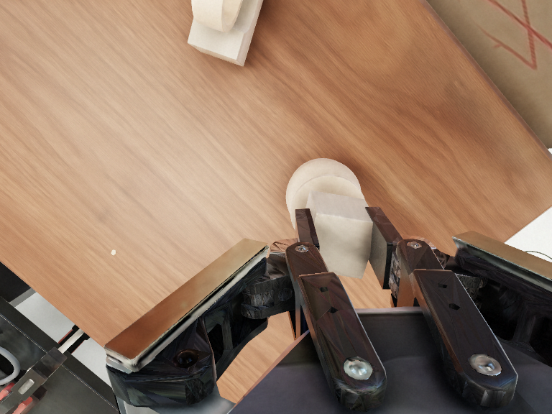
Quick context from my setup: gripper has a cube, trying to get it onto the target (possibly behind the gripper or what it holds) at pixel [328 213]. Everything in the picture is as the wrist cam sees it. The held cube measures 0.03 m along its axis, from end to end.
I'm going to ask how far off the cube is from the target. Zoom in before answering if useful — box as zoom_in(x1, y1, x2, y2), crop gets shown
zoom_in(270, 170, 400, 300)
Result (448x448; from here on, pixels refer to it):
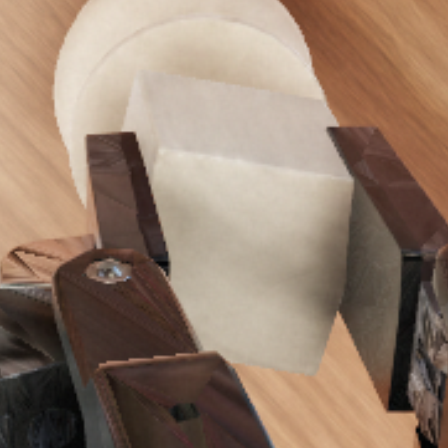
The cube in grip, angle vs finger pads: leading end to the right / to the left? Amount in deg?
right, 1 degree
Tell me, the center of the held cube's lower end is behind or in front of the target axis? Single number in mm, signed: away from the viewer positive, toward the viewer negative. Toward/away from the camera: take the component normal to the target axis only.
2.0
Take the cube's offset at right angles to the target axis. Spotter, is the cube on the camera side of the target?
No
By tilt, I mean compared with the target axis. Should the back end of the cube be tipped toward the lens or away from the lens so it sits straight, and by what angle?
Toward the lens, 8°
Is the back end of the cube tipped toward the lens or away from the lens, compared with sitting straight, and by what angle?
Away from the lens, 8°
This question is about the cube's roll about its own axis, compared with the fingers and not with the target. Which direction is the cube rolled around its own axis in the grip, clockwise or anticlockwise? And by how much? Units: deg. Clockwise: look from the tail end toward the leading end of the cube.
clockwise, 13 degrees
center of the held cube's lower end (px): [207, 170]
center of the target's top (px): [200, 149]
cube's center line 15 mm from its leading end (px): [221, 214]
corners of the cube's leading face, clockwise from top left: [136, 64], [325, 99], [273, 269], [95, 238]
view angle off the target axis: 16 degrees
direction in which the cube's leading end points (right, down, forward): [0.01, -0.37, 0.93]
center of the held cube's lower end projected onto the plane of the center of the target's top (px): [204, 161]
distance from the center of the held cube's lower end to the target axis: 2.0 mm
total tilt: 8 degrees
